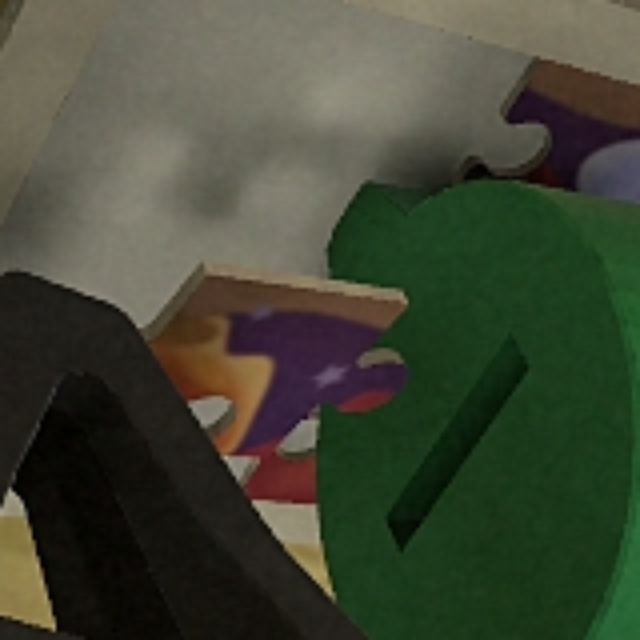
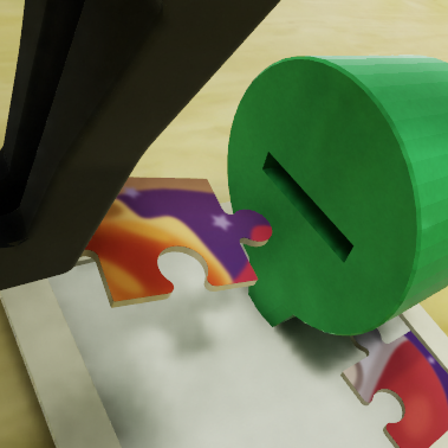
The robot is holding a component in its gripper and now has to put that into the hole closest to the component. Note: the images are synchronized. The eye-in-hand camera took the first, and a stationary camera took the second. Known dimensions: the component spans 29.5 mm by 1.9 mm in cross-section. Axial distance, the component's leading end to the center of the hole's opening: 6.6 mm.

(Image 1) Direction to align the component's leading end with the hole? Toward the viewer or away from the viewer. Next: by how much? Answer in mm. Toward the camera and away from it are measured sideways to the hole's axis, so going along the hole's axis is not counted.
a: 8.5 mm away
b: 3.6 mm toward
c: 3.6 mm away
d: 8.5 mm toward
b
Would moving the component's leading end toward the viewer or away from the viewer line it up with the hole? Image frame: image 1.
toward
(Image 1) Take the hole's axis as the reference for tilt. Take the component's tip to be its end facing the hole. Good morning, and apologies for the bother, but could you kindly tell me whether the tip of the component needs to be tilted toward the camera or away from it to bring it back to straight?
Toward
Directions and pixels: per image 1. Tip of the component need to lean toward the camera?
Yes
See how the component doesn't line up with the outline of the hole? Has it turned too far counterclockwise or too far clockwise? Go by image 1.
clockwise
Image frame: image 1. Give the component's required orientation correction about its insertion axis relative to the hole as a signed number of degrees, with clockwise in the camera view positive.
-5°
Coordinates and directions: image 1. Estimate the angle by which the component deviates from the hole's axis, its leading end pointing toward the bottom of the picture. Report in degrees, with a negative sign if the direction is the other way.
0
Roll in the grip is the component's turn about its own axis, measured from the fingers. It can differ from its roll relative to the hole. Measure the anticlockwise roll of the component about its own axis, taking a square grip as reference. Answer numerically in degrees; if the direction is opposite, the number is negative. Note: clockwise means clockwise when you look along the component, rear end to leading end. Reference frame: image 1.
0
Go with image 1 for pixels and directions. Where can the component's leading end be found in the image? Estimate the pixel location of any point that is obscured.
[396, 384]
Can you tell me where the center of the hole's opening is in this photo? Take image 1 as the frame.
[453, 446]
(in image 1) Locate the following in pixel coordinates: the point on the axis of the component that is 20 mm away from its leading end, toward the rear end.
[272, 371]
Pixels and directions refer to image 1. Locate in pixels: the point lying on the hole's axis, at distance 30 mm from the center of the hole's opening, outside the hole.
[236, 428]
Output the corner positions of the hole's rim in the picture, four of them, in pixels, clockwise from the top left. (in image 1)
[510, 332], [530, 367], [400, 554], [384, 517]
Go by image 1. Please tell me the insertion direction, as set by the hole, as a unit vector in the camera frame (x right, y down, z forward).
[0.86, 0.14, 0.48]
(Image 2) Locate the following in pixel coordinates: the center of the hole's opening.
[304, 205]
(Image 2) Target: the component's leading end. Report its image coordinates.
[268, 226]
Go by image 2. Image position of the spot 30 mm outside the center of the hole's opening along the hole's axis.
[189, 237]
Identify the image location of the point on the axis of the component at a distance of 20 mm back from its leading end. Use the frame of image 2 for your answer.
[190, 231]
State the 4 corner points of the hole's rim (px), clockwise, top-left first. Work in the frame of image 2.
[268, 151], [353, 245], [344, 263], [262, 169]
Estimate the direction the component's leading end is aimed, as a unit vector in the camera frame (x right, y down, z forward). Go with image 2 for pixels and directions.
[0.72, -0.06, 0.69]
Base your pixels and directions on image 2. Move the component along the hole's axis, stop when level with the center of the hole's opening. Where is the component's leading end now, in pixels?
[289, 220]
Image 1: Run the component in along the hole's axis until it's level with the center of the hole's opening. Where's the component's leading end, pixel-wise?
[441, 388]
